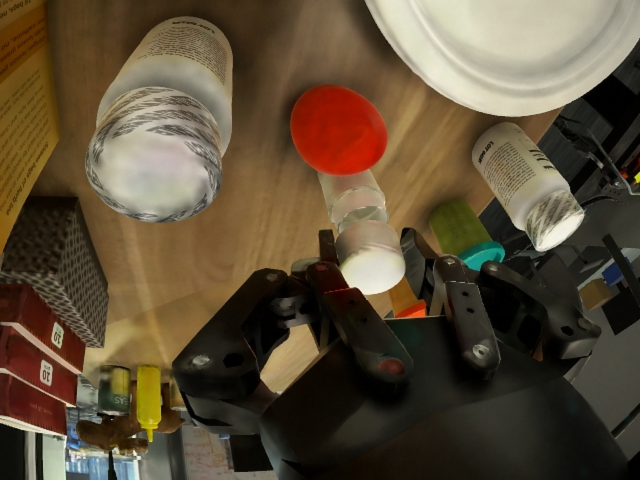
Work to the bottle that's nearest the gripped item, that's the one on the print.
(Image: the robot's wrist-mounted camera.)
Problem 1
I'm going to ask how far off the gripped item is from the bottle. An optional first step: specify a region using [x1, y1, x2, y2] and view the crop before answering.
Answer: [300, 180, 440, 320]
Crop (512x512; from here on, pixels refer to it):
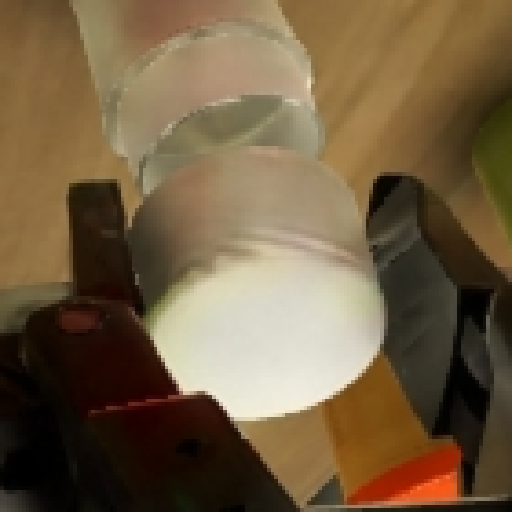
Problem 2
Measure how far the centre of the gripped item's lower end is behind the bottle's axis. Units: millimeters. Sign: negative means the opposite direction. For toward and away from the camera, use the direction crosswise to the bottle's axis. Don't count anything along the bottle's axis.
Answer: -3.4
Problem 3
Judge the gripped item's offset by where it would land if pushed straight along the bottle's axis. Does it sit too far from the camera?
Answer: No.
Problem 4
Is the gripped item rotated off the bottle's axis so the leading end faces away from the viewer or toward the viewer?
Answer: away
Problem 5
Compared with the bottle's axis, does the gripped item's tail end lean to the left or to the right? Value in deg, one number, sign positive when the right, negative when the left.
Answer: -5
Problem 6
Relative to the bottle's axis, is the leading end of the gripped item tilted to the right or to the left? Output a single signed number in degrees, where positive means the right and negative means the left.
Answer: 5
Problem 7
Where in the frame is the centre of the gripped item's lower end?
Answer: (243, 238)
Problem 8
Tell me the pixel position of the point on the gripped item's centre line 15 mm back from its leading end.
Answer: (261, 318)
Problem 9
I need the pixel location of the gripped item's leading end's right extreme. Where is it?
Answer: (358, 204)
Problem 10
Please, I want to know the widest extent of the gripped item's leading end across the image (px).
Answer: 235
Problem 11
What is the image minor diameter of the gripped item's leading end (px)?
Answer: 168
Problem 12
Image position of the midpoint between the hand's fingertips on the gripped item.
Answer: (238, 233)
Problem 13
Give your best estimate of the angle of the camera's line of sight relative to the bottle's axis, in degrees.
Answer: 54
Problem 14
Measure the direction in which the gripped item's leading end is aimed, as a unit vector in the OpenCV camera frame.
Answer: [-0.06, -0.68, 0.73]
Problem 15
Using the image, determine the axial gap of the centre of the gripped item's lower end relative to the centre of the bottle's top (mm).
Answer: 15.1
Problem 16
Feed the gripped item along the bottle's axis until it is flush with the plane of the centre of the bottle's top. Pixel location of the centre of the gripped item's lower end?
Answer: (214, 155)
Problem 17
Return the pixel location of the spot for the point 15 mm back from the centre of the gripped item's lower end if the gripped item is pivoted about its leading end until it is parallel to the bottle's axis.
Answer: (274, 328)
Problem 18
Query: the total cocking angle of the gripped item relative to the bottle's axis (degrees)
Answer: 13
